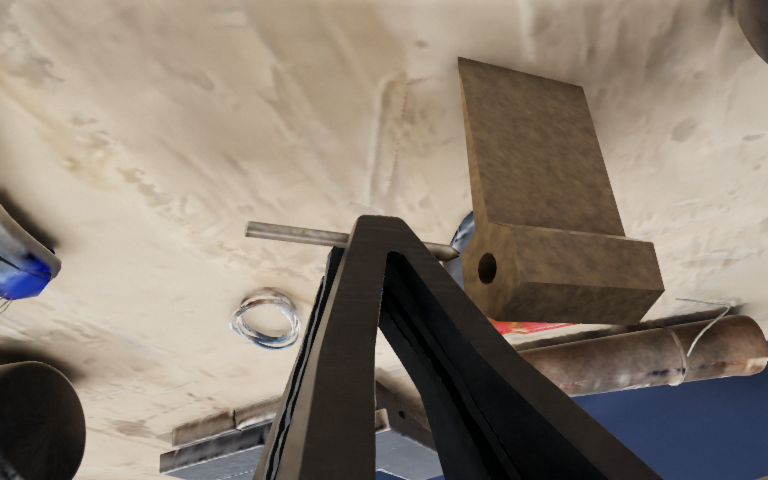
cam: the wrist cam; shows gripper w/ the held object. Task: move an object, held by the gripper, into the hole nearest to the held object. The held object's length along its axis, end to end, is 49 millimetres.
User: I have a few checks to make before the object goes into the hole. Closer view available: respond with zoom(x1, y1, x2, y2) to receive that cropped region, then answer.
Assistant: zoom(430, 190, 530, 290)
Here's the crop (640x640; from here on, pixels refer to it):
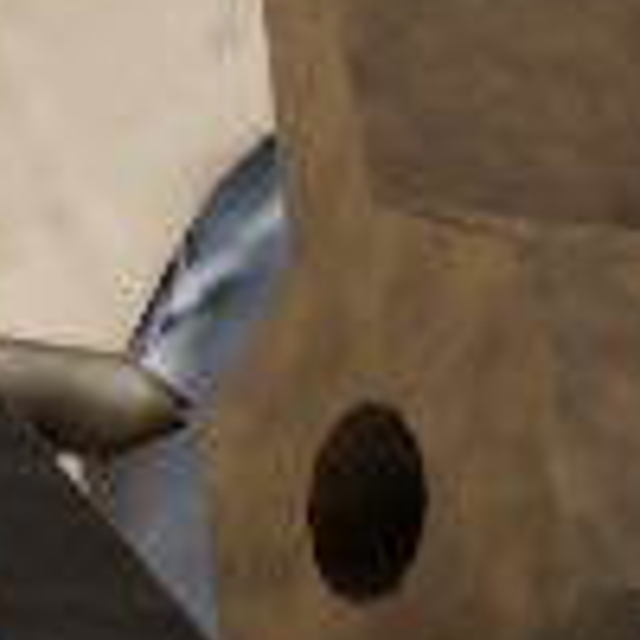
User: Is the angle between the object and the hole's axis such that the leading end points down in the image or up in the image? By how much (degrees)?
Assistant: Down, 2°
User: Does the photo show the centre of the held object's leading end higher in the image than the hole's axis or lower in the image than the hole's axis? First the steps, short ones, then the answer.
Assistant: Leading end at [182, 413], hole at [365, 503]
Gap along the axis ≈ 7.0 mm
Pushed straight in, it lands at [347, 427]
Its miss has a component of 74.7 px up in the image
Scale that way ≈ 27.42 px/mm
Offset = 74.7 / 27.42 = 2.7 mm
Answer: Higher
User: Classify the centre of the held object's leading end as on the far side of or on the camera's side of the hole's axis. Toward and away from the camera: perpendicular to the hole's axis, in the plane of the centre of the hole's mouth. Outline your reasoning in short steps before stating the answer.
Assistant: Leading end at [182, 413], hole at [365, 503]
Gap along the axis ≈ 7.0 mm
Pushed straight in, it lands at [347, 427]
Its miss has a component of 24.0 px away from the camera
Scale that way ≈ 15.65 px/mm
Offset = 24.0 / 15.65 = 1.5 mm
Answer: Far side
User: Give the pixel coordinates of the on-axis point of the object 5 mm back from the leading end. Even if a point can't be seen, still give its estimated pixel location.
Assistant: [61, 398]
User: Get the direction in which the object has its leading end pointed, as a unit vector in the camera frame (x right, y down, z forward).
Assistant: [0.91, 0.12, 0.40]
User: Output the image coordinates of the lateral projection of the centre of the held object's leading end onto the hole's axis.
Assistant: [199, 491]
